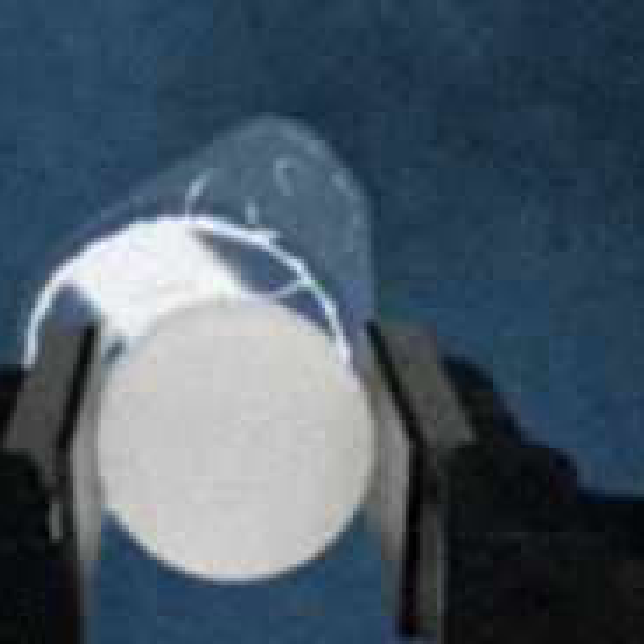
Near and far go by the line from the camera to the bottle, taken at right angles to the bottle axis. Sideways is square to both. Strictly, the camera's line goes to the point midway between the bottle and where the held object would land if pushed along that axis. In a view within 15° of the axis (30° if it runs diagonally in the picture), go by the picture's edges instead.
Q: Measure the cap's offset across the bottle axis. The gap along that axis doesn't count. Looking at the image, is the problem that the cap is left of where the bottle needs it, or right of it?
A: It's right of it.
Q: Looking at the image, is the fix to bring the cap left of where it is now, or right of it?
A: The fix is to bring it left.
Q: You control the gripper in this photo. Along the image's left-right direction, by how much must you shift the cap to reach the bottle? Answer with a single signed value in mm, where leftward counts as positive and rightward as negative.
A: +7.9 mm
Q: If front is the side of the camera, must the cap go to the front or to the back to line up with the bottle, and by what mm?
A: To the back, 9.4 mm.
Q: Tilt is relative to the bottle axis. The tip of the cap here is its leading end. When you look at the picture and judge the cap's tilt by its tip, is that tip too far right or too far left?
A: The tip is too far left.
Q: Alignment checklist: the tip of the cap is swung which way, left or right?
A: left
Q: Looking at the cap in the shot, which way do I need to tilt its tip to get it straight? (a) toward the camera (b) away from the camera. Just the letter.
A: a
